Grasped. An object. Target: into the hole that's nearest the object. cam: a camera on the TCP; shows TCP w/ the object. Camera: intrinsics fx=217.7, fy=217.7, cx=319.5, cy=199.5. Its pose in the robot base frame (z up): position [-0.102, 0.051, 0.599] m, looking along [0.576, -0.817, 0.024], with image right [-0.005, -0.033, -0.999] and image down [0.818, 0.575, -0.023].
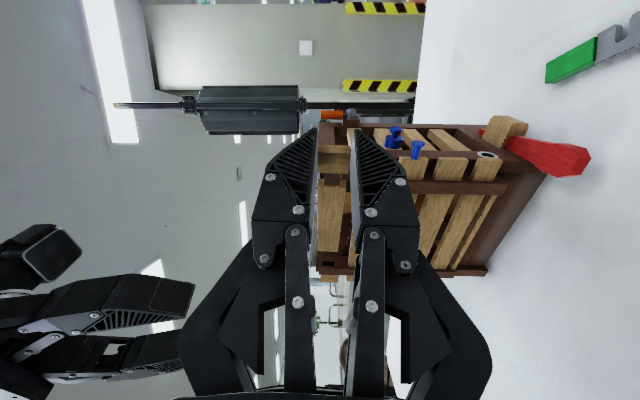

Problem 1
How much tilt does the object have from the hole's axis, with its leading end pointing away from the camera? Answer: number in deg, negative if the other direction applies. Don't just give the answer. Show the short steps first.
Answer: If it were straight, the object would be seen about 41° from end-on
It's seen about 28° from end-on
Its back end leans 41 - 28 = 13° nearer to the camera, so its leading end points further from the camera
Final answer: +13
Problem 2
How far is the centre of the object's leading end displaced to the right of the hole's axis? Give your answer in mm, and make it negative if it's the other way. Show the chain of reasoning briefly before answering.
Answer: Leading end at (327, 252), hole at (328, 263)
Gap along the axis ≈ 16.5 mm
Pushed straight in, it lands at (327, 261)
Its miss has a component of 1.7 px to the left
Scale that way ≈ 0.85 px/mm
Offset = 1.7 / 0.85 = 2.0 mm
Final answer: -2.0
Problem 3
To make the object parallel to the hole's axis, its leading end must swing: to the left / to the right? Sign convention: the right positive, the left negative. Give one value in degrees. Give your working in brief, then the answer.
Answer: Leading end at (327, 252)
50 mm back along its center line: (329, 228)
If it were straight, that would be at (329, 218)
The difference has a component of 0.5 px to the right
At about 1.01 px/mm, that's 0.5 / 1.01 = 0.5 mm
Its back end leans asin(0.5 / 50) = 1° that way, so its leading end points to the left
Final answer: +1
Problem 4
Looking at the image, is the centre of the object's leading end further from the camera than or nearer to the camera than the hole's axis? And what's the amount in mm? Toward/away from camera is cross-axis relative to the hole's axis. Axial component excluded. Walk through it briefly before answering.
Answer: Leading end at (327, 252), hole at (328, 263)
Gap along the axis ≈ 16.5 mm
Pushed straight in, it lands at (327, 261)
Its miss has a component of 1.8 px further from the camera
Scale that way ≈ 0.68 px/mm
Offset = 1.8 / 0.68 = 2.6 mm
Final answer: further, 2.6 mm
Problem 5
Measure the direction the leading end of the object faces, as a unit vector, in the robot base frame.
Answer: [0.97, -0.24, 0.00]
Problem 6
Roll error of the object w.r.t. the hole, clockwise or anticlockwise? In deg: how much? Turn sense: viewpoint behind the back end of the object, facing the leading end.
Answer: Hard to tell from this view: somewhere between 22° clockwise and 7° anticlockwise. A closer look or another angle would help.
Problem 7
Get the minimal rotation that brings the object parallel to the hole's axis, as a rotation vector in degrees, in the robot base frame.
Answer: [0, 0, 14]
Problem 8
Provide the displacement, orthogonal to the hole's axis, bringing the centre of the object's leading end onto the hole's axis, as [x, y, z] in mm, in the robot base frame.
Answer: [0.0, 2.7, -1.9]
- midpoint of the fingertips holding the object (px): (334, 145)
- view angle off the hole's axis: 39°
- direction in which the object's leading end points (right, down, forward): [0.00, 0.66, 0.76]
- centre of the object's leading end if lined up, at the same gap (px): (329, 254)
